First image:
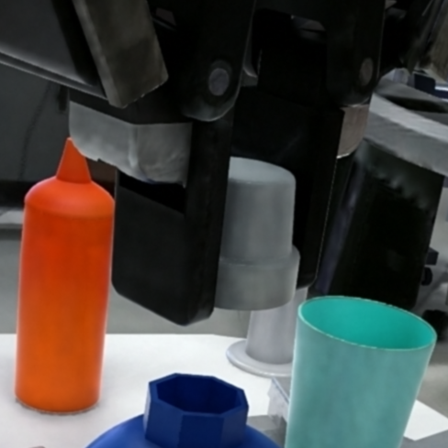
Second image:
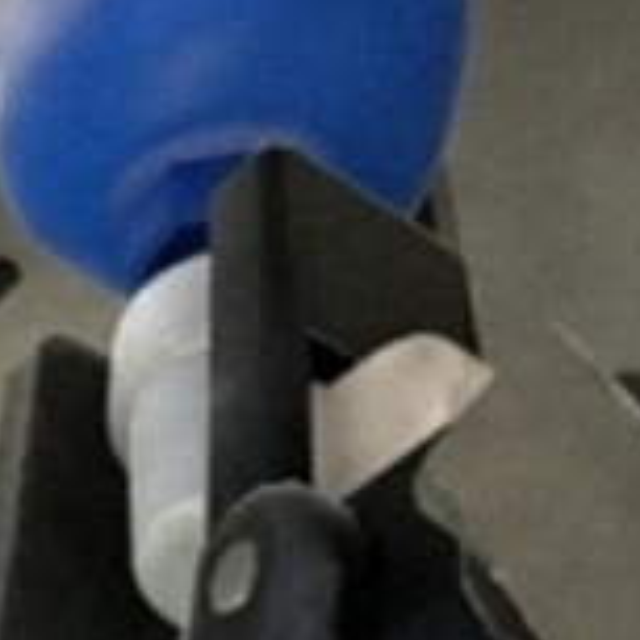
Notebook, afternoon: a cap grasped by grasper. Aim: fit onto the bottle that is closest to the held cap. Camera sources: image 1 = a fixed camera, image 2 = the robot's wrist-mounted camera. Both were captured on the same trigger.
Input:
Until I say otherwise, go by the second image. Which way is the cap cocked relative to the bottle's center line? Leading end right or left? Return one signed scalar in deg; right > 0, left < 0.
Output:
2
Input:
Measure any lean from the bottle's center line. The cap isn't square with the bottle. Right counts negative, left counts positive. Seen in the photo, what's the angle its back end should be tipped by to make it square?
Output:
-2°
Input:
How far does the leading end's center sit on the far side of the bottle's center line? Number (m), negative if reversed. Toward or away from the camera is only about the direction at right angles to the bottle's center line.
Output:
-0.0086
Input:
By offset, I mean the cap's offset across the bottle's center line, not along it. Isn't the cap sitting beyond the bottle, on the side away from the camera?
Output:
No
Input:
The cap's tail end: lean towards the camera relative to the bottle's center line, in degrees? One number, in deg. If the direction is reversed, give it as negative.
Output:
0
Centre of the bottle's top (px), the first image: (198, 394)
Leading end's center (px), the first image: (229, 288)
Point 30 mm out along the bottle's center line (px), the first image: (222, 244)
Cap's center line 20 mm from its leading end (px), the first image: (242, 187)
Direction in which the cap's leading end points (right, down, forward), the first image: [-0.17, 0.93, 0.34]
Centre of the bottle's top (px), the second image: (229, 284)
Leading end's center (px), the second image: (262, 355)
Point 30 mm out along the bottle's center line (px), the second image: (236, 521)
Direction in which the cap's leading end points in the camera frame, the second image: [-0.03, -0.71, 0.71]
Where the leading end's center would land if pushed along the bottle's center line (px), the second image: (256, 212)
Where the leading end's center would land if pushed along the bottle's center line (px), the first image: (215, 377)
